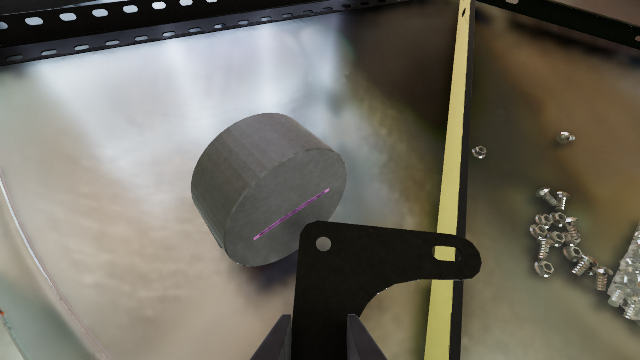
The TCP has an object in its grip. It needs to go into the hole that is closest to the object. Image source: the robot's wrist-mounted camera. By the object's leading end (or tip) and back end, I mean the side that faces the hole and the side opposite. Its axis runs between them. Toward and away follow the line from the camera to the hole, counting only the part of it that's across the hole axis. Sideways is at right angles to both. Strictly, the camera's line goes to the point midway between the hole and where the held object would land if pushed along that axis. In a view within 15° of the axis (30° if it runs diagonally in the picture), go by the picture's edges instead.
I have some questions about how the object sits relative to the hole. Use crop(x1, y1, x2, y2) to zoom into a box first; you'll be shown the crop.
crop(180, 100, 440, 360)
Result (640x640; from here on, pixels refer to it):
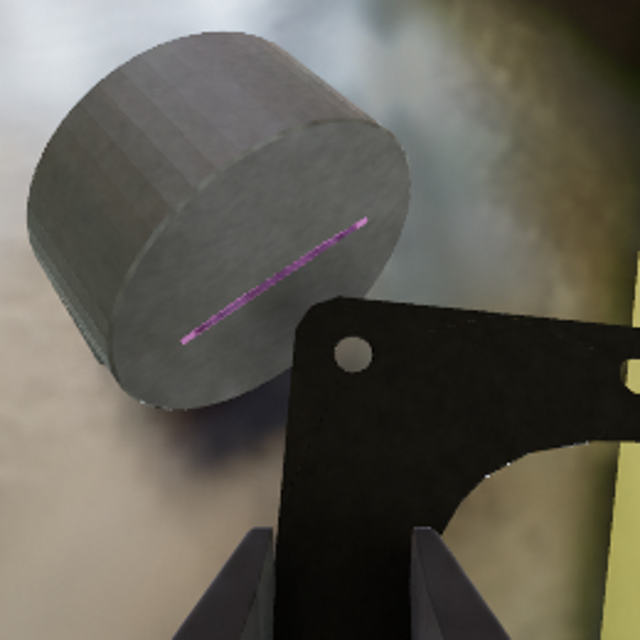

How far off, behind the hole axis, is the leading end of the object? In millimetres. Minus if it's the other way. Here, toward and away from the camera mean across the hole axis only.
0

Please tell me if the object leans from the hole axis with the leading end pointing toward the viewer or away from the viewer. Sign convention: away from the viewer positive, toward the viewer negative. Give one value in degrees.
-9

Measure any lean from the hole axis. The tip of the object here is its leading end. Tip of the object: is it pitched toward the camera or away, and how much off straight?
Toward, 9°
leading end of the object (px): [311, 306]
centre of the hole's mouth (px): [280, 276]
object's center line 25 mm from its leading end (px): [408, 415]
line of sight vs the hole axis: 58°
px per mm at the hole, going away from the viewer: 2.9
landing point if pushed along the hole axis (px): [280, 273]
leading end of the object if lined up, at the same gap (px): [310, 308]
